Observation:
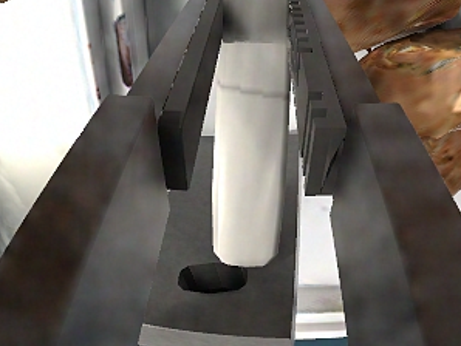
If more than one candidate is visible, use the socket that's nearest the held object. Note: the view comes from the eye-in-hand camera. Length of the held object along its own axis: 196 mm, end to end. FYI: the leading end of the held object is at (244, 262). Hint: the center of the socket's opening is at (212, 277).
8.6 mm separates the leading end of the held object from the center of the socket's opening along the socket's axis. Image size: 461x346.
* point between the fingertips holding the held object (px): (256, 13)
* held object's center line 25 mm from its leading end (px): (249, 197)
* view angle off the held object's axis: 49°
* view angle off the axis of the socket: 34°
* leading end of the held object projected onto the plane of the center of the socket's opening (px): (248, 276)
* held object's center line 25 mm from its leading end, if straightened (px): (233, 212)
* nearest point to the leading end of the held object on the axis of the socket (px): (207, 263)
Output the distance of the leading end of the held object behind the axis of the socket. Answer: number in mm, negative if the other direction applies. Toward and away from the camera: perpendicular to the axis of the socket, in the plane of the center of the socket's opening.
-3.2
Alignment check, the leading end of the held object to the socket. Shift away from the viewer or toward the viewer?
away
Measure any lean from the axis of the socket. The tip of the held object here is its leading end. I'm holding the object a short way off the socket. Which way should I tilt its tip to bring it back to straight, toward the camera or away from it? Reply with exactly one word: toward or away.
away
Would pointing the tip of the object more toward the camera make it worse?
Yes
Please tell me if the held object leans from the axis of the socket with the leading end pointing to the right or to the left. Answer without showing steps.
left
